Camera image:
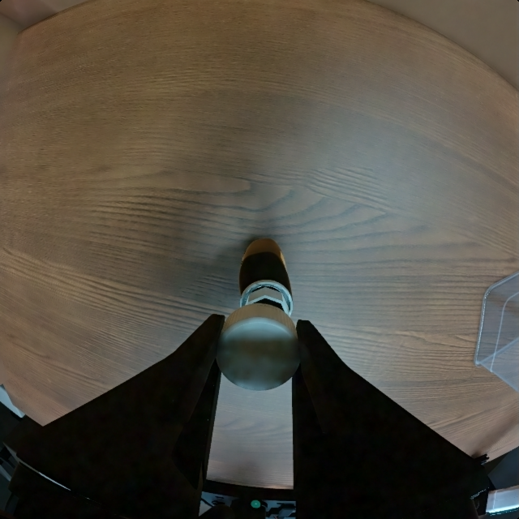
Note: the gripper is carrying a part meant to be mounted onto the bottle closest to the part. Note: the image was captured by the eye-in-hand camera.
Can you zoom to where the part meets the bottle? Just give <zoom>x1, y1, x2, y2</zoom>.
<zoom>180, 260, 360, 440</zoom>
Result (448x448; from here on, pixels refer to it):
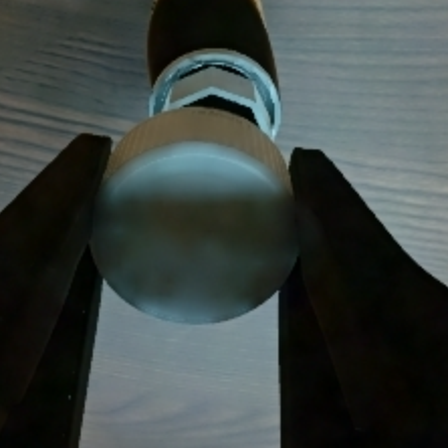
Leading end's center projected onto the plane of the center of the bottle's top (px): [201, 118]
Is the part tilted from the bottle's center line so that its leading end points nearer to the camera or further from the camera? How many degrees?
Further, 7°
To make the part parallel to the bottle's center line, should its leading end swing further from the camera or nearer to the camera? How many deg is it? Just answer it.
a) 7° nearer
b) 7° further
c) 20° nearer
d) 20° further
a
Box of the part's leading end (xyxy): [102, 105, 291, 275]
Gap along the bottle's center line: 30.1 mm
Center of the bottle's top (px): [213, 142]
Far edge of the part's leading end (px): [193, 275]
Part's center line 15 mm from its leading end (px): [194, 241]
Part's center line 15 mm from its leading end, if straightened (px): [192, 251]
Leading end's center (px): [196, 195]
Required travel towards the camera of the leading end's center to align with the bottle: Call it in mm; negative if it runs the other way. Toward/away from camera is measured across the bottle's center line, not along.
-5.3
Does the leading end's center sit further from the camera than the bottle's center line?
No
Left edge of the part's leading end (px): [102, 190]
